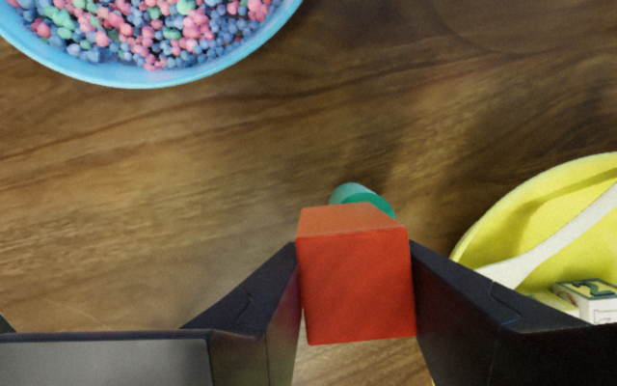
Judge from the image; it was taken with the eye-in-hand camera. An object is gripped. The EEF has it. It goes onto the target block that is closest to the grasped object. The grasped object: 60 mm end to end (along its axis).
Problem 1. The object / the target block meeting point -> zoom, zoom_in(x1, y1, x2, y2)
zoom_in(250, 130, 440, 320)
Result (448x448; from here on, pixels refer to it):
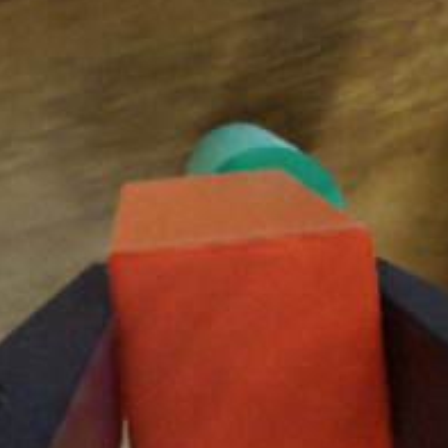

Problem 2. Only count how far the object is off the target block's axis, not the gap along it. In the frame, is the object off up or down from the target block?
down

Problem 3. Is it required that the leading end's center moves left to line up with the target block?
No

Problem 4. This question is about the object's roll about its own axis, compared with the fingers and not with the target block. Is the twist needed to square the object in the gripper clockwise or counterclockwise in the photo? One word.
clockwise

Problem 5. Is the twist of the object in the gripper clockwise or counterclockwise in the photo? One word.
counterclockwise
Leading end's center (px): [211, 254]
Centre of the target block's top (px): [270, 217]
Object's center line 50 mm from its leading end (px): [243, 339]
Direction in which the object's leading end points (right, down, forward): [0.01, -0.08, 1.00]

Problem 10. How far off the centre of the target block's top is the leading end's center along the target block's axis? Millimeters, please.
Hard to tell from nearly end-on: probably 10 to 28 mm. A look from the side would settle it.
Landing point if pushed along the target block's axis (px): [206, 240]
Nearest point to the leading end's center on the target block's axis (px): [281, 229]
